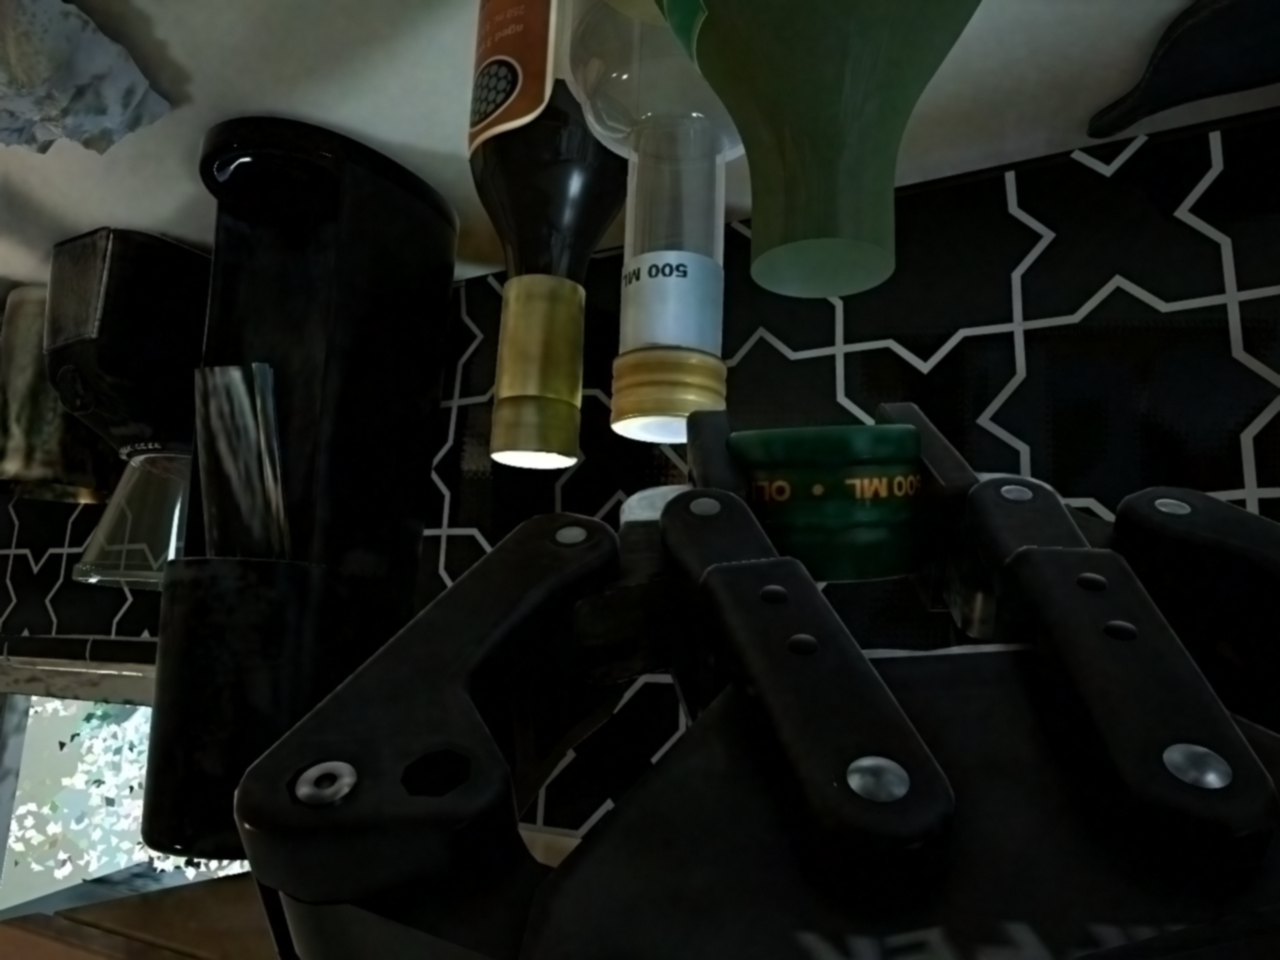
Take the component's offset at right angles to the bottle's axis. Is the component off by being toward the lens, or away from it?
Toward the lens, 7.7 mm.

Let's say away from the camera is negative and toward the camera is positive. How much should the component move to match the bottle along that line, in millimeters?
-7.7 mm

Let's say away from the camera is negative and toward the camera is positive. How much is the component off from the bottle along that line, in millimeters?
+7.7 mm

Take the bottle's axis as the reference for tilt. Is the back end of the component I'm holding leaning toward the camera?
No.

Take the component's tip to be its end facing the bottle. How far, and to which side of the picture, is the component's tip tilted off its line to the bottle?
2° to the left

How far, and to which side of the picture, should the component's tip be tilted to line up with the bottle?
2° to the right
